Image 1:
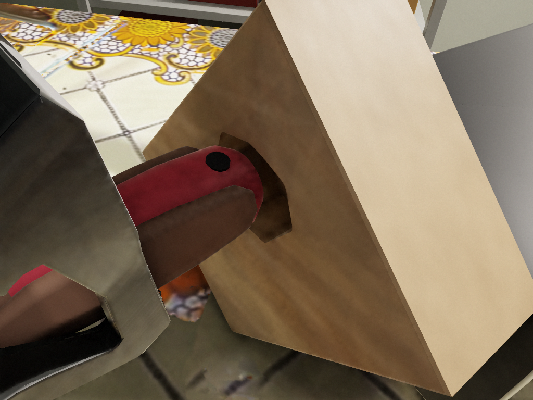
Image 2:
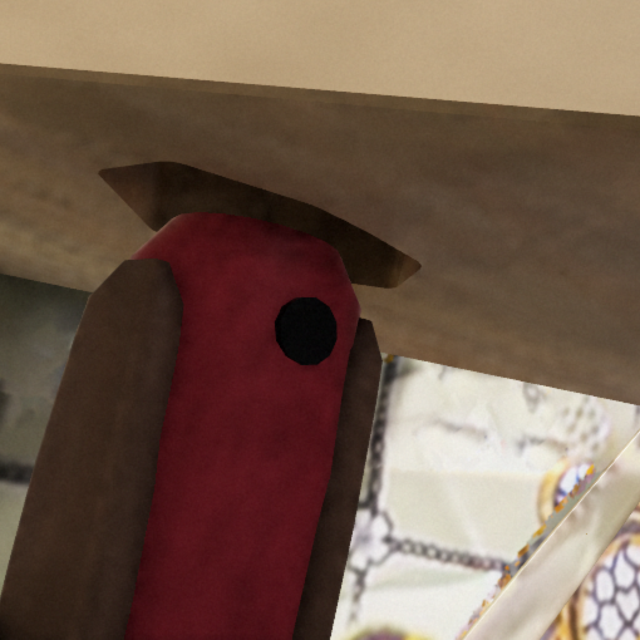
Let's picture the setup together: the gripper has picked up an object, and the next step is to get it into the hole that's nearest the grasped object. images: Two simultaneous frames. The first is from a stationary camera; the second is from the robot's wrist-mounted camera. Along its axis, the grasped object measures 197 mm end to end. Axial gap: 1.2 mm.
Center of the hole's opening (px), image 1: (250, 189)
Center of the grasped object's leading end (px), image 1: (245, 177)
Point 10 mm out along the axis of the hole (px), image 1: (221, 204)
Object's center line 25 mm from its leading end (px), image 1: (168, 218)
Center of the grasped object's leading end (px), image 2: (257, 232)
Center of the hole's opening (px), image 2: (256, 231)
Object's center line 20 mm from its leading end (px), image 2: (213, 430)
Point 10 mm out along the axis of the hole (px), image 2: (229, 320)
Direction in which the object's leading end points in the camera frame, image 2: [0.20, -0.92, 0.33]
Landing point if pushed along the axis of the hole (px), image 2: (261, 222)
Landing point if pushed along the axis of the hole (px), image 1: (248, 176)
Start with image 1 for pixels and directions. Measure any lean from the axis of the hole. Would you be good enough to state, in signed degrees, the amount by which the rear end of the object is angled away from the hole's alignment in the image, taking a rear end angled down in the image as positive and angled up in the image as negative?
+2°
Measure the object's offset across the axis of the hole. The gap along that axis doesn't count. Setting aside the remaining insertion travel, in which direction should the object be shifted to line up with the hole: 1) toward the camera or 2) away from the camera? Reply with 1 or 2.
2
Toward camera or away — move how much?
2 mm away from the camera.
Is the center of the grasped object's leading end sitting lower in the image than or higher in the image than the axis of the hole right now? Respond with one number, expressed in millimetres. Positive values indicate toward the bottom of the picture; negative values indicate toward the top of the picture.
-4
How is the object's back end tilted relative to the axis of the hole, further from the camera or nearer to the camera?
Nearer
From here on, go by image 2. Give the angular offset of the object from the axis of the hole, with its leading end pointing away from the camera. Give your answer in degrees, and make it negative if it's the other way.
0
